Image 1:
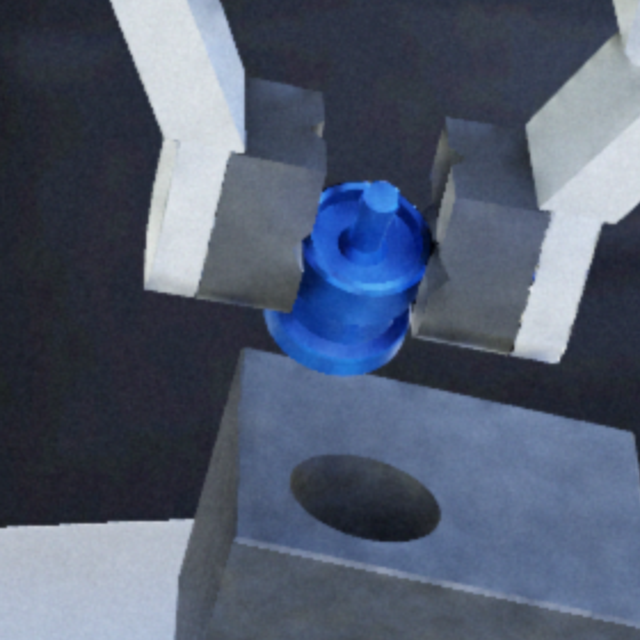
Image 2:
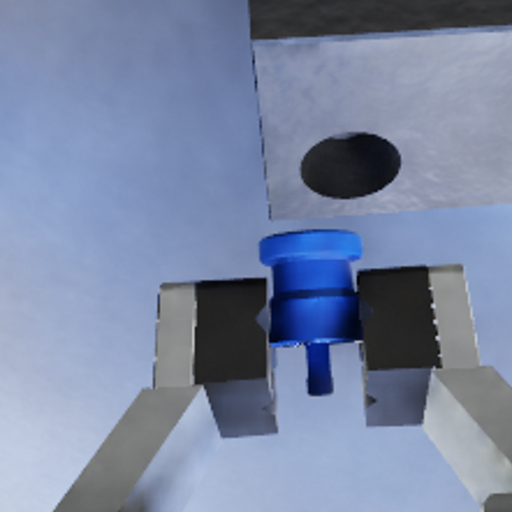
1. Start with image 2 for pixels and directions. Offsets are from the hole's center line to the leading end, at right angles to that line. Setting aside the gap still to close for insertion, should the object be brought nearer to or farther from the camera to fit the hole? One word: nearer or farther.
farther
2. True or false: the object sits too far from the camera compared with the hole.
False
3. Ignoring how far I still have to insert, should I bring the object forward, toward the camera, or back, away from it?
I should bring it back.
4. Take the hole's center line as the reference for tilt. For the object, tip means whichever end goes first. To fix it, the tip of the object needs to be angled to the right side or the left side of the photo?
It needs to be angled to the left side.
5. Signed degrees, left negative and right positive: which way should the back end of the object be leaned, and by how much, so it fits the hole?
+3°
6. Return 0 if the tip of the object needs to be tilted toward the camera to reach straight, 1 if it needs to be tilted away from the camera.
1
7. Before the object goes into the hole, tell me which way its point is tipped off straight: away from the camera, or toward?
Toward
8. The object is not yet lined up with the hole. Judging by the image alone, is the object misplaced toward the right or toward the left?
Toward the left
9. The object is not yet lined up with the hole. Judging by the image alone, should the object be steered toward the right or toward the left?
Toward the right
